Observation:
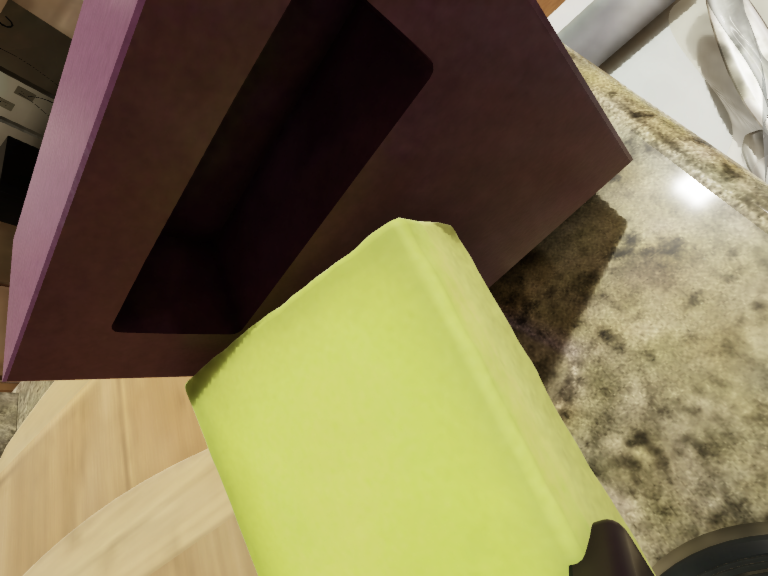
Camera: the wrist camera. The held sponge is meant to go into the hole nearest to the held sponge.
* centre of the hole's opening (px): (258, 212)
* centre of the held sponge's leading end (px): (300, 307)
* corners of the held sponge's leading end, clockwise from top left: (181, 379), (387, 208), (447, 217), (255, 359)
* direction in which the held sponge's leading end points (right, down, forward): [-0.45, -0.87, 0.21]
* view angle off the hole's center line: 43°
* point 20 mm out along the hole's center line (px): (291, 296)
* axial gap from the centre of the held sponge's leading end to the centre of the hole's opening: 9 mm
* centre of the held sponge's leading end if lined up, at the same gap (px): (272, 246)
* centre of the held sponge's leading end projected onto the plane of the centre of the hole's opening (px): (288, 276)

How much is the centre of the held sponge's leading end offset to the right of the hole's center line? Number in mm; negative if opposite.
1

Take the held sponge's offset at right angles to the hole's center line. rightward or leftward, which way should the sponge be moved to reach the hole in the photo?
leftward

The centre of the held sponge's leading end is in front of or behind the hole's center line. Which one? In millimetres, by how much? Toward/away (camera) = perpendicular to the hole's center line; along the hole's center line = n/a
behind, 20 mm

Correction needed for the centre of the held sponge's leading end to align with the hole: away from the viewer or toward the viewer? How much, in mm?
toward, 20 mm

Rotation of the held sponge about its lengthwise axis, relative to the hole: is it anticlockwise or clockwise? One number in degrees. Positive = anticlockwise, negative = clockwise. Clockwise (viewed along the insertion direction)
0

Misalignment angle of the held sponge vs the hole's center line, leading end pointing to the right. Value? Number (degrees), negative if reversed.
-3

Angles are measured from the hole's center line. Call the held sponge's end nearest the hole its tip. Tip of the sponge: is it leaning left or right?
Left.

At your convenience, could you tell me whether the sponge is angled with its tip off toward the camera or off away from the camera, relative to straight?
Toward

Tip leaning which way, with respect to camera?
Toward the camera.
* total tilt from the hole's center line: 19°
